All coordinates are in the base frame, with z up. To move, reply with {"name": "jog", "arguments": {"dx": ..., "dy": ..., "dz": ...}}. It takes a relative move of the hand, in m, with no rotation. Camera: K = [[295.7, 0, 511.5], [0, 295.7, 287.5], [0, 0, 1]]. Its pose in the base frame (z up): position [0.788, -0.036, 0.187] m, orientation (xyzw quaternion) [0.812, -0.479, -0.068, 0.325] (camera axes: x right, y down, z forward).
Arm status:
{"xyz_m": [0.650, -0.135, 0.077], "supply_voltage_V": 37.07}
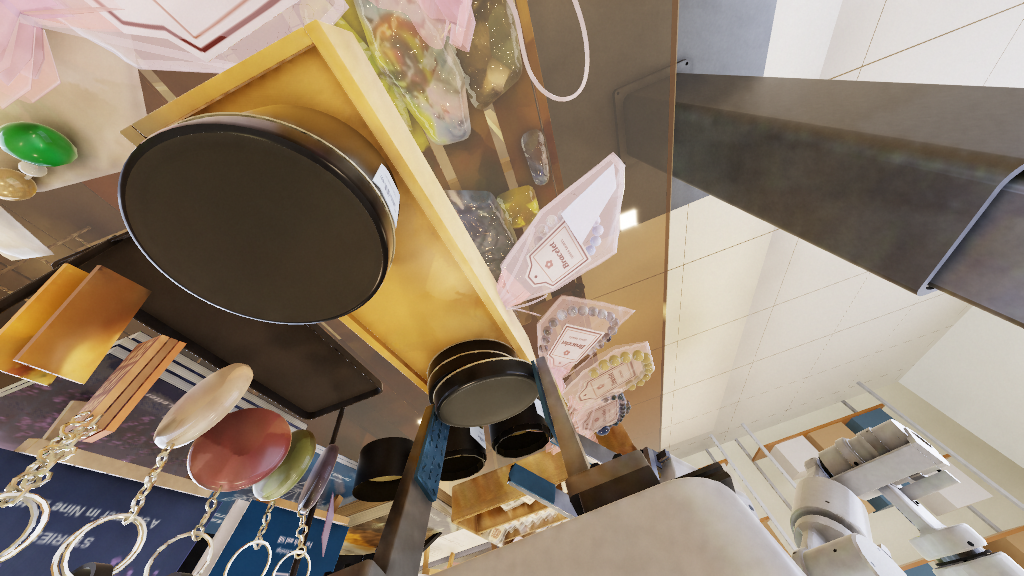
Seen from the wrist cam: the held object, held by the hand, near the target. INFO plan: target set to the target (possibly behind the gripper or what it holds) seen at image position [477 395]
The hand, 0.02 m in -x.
{"name": "jog", "arguments": {"dx": -0.020, "dy": 0.000, "dz": 0.000}}
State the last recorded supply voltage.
37.07 V
